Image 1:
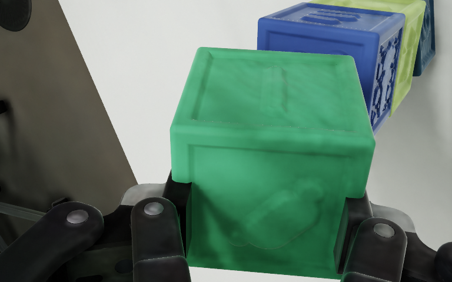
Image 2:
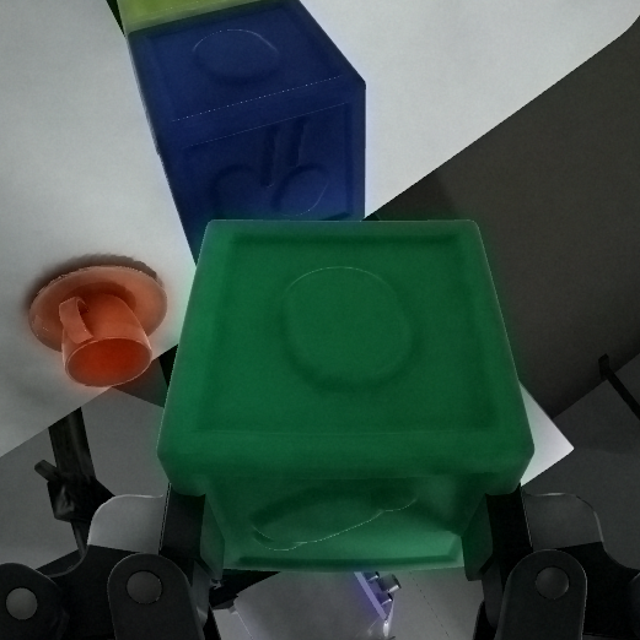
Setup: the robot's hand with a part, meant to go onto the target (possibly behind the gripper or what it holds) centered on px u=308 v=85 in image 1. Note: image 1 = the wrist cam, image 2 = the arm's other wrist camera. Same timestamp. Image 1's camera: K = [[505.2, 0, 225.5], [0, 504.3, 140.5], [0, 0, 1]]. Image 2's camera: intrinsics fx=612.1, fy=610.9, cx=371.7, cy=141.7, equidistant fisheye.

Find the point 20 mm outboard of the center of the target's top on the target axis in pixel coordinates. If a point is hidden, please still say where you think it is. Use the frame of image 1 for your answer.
(291, 98)
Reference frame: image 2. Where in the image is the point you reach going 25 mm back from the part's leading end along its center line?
(342, 399)
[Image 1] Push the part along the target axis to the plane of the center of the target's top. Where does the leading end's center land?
(309, 85)
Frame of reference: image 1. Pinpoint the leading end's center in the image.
(269, 115)
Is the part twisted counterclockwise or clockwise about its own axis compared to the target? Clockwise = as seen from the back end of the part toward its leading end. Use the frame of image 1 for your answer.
Clockwise
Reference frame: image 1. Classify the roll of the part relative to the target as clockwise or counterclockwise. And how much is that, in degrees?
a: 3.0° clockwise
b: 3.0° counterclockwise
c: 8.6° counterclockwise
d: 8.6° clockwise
a
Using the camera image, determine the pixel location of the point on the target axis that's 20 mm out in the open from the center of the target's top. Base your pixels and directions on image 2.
(306, 241)
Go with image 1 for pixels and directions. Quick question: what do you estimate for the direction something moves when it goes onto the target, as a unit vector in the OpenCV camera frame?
[0.49, -0.36, 0.79]
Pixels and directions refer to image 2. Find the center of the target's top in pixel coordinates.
(278, 187)
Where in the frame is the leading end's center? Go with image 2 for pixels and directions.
(341, 307)
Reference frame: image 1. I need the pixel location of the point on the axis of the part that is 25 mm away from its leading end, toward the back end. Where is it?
(267, 154)
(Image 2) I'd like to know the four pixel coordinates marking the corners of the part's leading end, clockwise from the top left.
(206, 214), (477, 215), (446, 373), (236, 373)
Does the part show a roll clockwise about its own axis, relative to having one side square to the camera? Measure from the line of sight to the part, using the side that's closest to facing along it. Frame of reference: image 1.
Yes
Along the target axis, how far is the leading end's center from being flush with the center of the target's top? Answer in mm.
41 mm
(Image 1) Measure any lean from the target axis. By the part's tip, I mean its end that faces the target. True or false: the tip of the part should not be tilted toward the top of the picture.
True
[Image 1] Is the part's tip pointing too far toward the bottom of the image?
No
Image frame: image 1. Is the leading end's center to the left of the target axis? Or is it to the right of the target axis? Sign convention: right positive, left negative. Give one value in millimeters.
0
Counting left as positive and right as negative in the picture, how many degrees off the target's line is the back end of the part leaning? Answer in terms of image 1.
-23.7°
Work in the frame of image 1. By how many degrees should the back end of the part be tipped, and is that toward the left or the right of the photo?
23.7°, toward the left.
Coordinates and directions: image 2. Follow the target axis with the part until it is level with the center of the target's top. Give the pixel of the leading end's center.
(277, 188)
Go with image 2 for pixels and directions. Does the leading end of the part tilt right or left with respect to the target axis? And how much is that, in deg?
20.8° right
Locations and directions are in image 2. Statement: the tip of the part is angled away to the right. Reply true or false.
true
